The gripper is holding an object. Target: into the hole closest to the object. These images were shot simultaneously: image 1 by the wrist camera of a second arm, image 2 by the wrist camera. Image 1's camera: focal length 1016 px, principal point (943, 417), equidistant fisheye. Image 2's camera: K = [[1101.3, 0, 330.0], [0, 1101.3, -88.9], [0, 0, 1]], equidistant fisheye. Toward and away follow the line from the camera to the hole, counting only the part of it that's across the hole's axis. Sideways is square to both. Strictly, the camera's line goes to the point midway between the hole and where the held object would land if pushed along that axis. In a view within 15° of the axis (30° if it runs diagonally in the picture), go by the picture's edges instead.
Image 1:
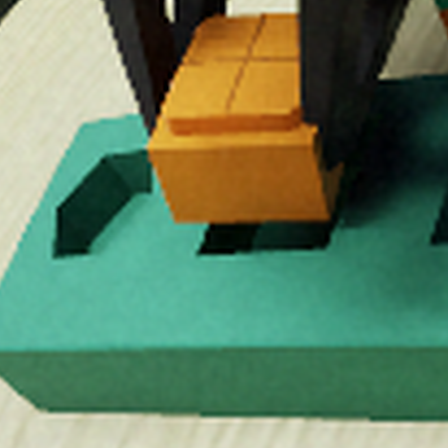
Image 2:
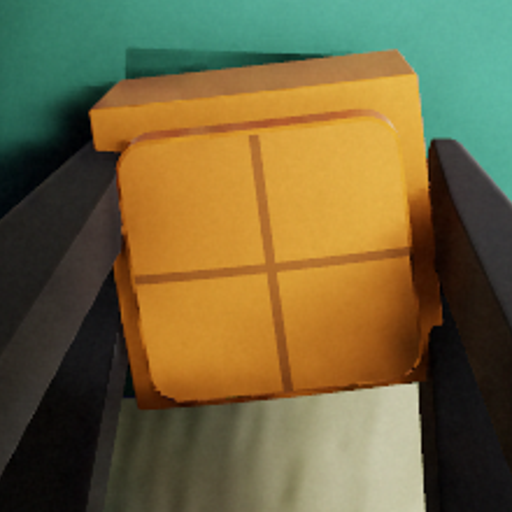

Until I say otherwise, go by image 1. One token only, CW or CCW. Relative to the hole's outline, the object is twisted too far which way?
CCW
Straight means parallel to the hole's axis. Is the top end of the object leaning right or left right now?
Right
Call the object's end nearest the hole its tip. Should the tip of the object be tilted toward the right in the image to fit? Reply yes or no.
yes
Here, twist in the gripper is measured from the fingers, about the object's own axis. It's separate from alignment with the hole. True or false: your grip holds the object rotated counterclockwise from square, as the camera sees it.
True
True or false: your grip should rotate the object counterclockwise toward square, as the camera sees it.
False
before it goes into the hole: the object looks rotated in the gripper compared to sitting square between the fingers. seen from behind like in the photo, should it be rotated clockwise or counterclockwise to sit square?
clockwise
